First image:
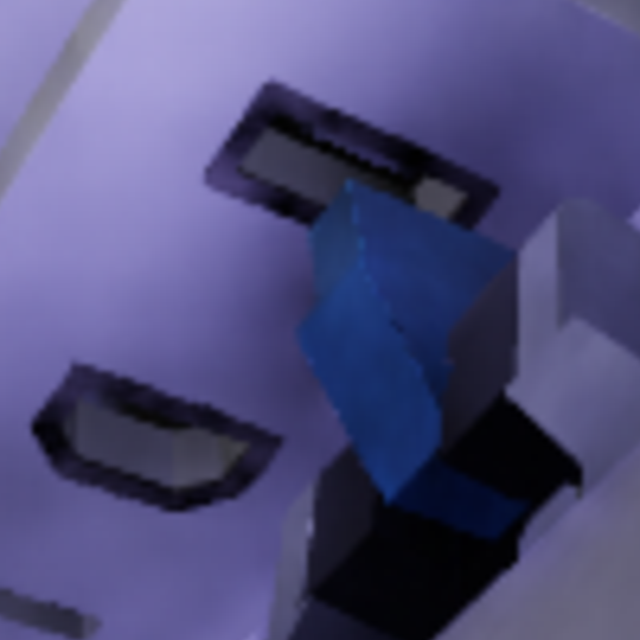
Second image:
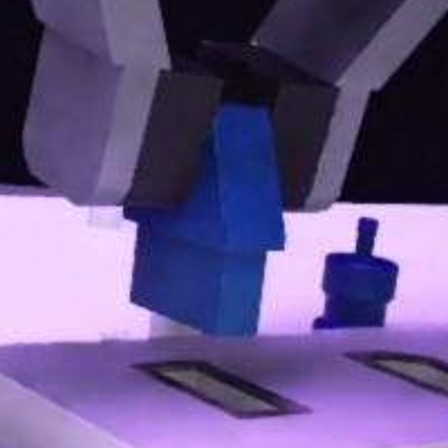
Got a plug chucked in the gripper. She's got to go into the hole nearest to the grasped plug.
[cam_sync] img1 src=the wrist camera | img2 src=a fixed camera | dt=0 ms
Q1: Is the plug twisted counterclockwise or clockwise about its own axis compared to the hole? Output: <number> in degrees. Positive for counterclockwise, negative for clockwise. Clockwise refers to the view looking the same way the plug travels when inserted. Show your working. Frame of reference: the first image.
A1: Across its leading end, its midline runs from (327, 206) to (512, 283)
Matched to the hole, that would run from (328, 205) to (512, 283)
So it's rolled about 0°
=> 0
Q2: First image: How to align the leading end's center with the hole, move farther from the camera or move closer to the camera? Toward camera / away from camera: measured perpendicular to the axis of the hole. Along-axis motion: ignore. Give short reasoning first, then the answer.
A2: The first image: leading end at (423, 245), hole at (354, 184)
The second image: leading end at (191, 318), hole at (218, 387)
Let g be the gap along the axis, d the offset away from the first image's camera, and s the offset to the right in the first image
s ≈ 4.8 mm
In the first image it looks 5.9 mm out along the axis: 0.63 g + 0.78 d - 0.02 s = 5.9
In the second image it looks 8.1 mm out along the axis: 0.97 g + 0.25 d + 0.05 s = 8.1
Solving: g = 7.7 mm, d = 1.4 mm
=> Closer
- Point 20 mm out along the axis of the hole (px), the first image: (379, 344)
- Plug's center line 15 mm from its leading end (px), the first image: (449, 372)
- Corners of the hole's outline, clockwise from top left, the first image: (279, 109), (471, 196), (423, 253), (234, 172)
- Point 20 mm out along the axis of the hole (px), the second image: (239, 229)
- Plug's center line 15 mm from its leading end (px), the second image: (204, 199)
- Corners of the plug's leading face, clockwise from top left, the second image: (128, 302), (168, 301), (257, 335), (215, 337)
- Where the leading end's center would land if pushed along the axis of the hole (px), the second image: (183, 378)
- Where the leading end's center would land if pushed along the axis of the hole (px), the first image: (411, 187)
